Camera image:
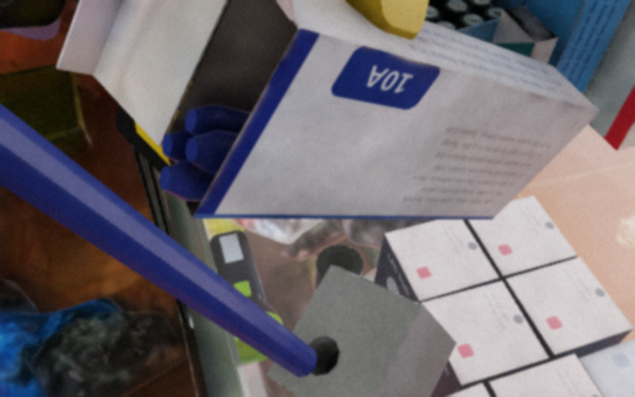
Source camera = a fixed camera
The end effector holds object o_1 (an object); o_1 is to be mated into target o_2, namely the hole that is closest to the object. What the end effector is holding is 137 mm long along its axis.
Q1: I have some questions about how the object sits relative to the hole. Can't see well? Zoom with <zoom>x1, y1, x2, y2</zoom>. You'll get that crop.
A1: <zoom>240, 237, 400, 397</zoom>
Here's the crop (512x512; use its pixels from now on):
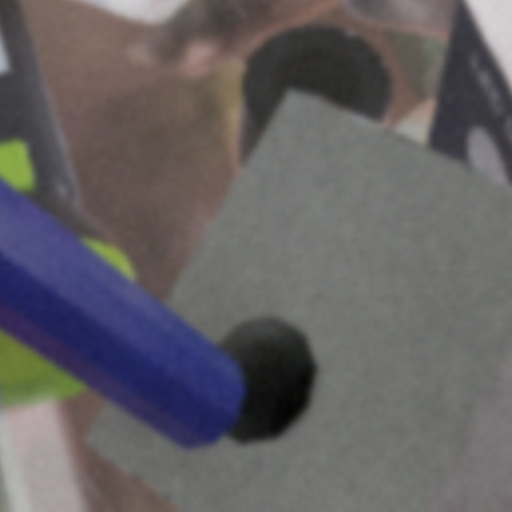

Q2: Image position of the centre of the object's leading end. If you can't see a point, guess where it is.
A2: [201, 399]

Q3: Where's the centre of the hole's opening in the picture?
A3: [258, 379]

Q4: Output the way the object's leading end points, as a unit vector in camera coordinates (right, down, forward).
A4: [0.49, 0.55, 0.67]

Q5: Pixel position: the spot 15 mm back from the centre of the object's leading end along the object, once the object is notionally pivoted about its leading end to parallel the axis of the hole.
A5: [105, 343]

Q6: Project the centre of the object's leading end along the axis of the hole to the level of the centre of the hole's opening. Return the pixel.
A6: [291, 452]

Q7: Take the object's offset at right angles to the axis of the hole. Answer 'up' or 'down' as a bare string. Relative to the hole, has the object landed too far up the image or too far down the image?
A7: down

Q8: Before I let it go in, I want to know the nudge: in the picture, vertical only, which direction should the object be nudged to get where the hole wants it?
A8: Up

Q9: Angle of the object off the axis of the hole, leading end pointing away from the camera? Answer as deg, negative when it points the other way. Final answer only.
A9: -5.9

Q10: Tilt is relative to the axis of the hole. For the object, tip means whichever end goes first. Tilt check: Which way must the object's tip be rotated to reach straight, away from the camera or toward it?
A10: The tip must be rotated 5.9° away from the camera.

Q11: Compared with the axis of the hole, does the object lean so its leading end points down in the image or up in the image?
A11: down

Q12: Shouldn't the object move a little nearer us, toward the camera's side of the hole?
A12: No
